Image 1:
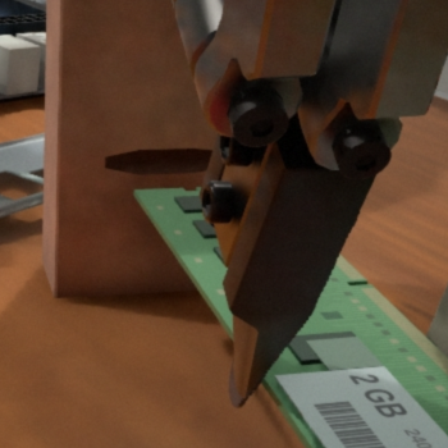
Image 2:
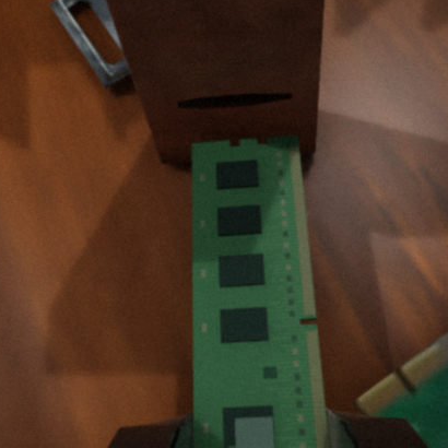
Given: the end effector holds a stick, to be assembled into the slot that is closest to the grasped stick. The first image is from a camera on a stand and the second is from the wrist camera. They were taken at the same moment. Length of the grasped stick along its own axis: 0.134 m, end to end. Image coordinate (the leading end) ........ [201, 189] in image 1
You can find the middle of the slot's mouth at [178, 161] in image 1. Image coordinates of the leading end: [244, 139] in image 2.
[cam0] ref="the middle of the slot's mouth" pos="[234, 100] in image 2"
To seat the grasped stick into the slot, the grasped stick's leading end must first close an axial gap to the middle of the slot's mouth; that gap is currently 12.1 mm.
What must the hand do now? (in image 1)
Swing the stick's back end 3 degrees toward the bottom of the picture, pivoting on its leading end. Move the stick 2 mm to the left and 2 mm toward the top of the picture. Then guide it straight in.
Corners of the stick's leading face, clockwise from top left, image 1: [133, 189], [268, 184], [267, 190], [133, 194]
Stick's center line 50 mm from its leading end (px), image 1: [275, 278]
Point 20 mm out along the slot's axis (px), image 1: [201, 194]
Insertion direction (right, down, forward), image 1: [-0.25, -0.39, 0.89]
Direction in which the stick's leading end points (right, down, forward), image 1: [-0.25, -0.34, 0.91]
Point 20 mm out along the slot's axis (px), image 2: [236, 160]
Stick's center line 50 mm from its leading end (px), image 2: [250, 306]
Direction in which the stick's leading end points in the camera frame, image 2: [-0.01, -0.87, 0.49]
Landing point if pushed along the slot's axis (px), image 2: [243, 104]
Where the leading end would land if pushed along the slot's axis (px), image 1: [187, 170]
